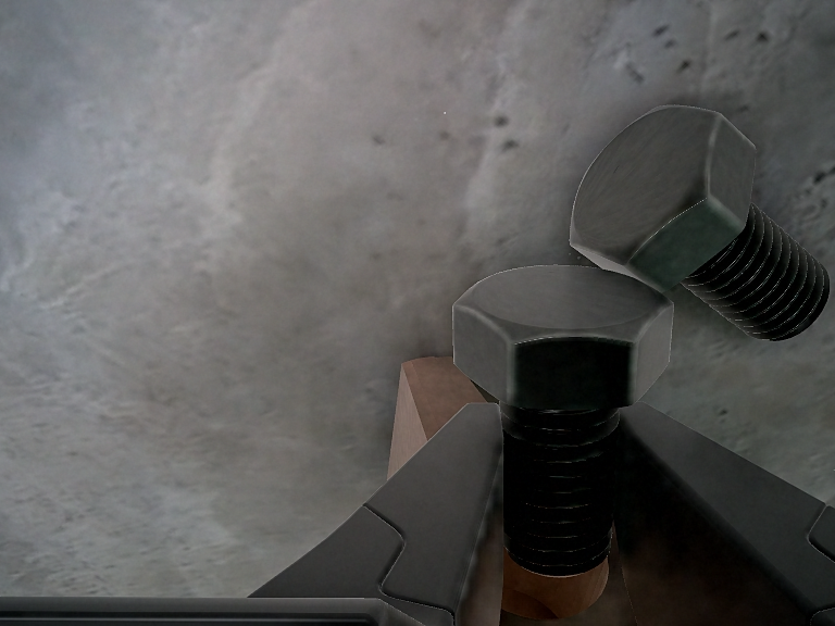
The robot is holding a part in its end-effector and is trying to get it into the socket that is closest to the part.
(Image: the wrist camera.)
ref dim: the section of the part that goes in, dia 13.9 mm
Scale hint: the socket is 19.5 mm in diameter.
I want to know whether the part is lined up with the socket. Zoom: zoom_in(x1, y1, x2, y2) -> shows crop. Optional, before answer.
zoom_in(335, 126, 835, 626)
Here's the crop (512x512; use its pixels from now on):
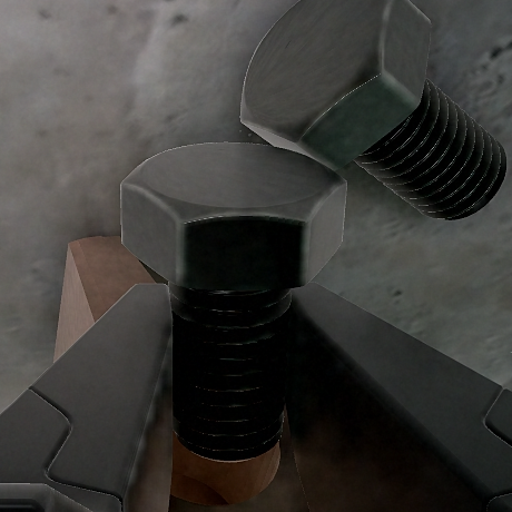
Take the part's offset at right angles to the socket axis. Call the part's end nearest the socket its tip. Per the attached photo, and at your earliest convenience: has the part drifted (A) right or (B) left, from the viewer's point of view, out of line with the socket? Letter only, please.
A
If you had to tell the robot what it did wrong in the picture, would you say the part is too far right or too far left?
I'd say it's too far right.
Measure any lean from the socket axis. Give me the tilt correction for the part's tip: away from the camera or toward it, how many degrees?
Away from the camera, 11°
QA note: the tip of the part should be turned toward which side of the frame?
Left
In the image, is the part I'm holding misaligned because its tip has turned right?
Yes
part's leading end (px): (226, 431)
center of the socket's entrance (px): (201, 436)
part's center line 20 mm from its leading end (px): (232, 285)
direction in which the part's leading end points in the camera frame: [0.03, 0.93, 0.37]
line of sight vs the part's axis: 53 deg
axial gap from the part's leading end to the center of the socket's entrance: 2 mm
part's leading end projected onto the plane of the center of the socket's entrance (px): (223, 441)
